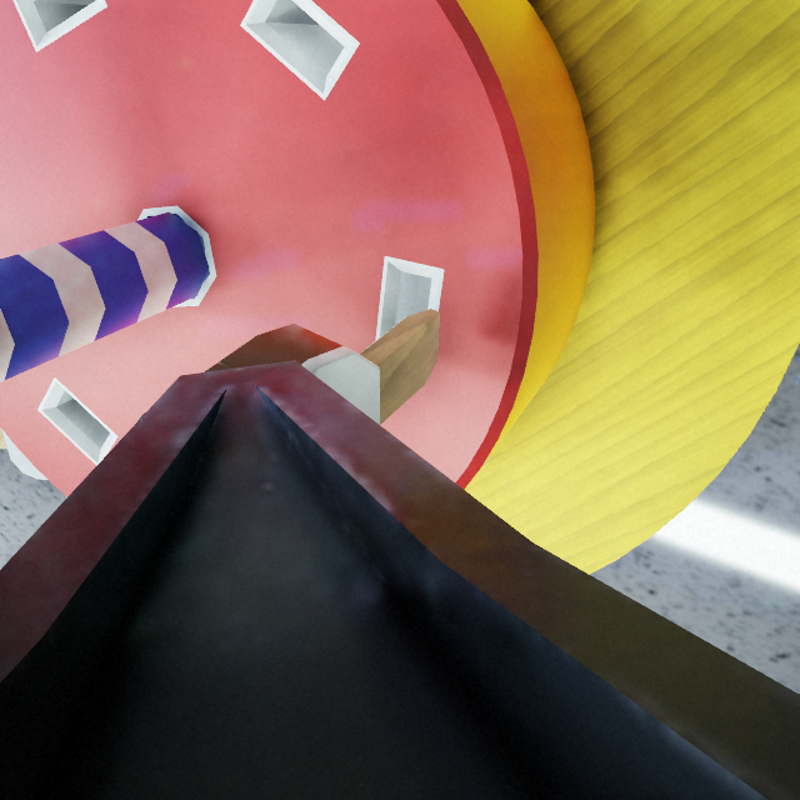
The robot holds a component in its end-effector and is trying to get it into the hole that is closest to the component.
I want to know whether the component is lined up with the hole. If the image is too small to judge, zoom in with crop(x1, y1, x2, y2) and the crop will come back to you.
crop(300, 170, 610, 480)
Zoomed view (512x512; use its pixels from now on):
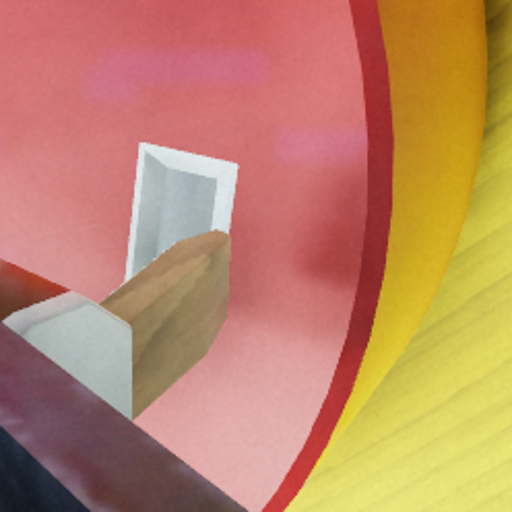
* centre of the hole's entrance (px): [177, 240]
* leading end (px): [222, 272]
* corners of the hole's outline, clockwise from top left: [151, 158], [223, 174], [203, 320], [135, 303]
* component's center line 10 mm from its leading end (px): [140, 342]
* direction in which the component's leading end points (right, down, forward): [0.58, -0.52, 0.62]
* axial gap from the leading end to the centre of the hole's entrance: 6.2 mm
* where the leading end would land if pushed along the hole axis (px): [251, 249]
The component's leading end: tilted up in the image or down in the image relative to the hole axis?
up
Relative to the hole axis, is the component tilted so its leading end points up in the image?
yes
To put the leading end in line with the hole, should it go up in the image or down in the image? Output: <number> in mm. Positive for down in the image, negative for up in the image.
0.0
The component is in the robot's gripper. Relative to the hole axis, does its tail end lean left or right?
left
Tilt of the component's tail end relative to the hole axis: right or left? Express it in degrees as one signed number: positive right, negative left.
-13.9
